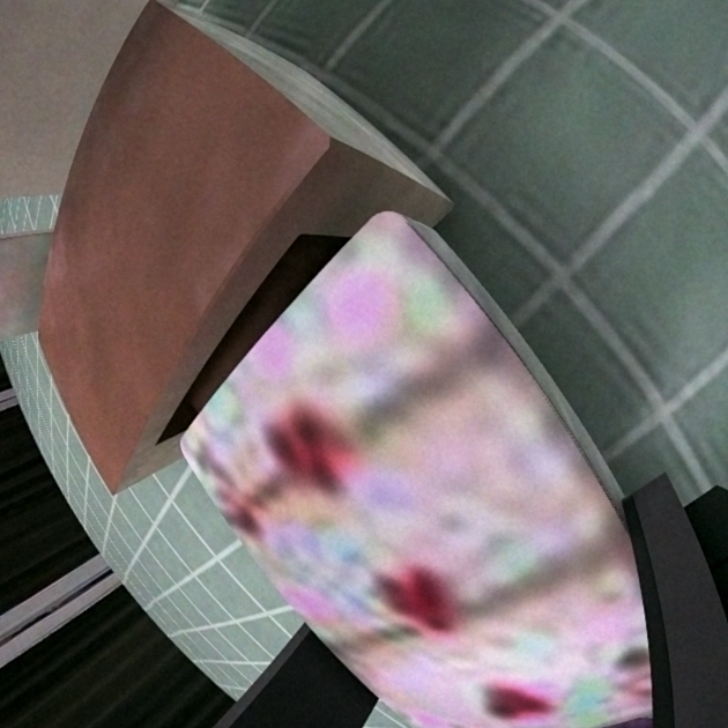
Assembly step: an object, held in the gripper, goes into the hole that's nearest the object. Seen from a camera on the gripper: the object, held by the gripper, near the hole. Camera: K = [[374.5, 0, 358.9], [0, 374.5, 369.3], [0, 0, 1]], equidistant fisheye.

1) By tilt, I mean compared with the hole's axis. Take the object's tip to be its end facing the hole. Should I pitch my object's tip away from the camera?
No.

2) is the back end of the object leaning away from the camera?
no

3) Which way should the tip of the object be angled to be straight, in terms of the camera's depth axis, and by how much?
Toward the camera, 3°

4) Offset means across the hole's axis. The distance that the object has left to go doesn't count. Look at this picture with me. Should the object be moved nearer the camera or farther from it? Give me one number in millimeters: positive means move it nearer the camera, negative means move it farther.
-11.1 mm

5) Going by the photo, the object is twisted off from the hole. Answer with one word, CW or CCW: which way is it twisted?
CW

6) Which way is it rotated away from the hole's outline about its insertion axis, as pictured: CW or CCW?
CW

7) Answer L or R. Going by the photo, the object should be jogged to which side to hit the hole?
L

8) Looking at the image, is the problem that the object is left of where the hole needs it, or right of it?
It's right of it.

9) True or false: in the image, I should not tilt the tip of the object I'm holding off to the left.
False

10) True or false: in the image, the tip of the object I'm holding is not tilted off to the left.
True
